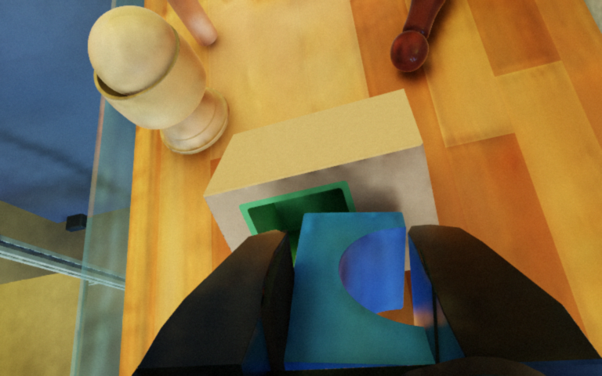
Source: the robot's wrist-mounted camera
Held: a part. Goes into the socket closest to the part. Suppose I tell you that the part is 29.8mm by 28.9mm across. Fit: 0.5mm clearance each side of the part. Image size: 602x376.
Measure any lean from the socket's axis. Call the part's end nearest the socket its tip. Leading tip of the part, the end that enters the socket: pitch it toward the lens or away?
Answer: Toward the lens
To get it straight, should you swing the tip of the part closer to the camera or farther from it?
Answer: closer
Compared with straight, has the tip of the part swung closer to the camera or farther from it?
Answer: farther
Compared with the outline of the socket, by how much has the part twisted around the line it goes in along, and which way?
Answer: Clockwise, 13.6°.
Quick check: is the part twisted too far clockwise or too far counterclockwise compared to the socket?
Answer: clockwise
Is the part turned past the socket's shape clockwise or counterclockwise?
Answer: clockwise
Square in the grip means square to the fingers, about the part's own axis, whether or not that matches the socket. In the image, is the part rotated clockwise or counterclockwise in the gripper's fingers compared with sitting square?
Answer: clockwise
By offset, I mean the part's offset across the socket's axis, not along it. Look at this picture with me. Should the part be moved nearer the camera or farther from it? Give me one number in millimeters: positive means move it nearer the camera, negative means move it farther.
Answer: +2.3 mm
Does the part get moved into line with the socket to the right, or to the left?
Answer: left
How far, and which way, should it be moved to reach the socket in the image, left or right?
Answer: 14.8 mm left
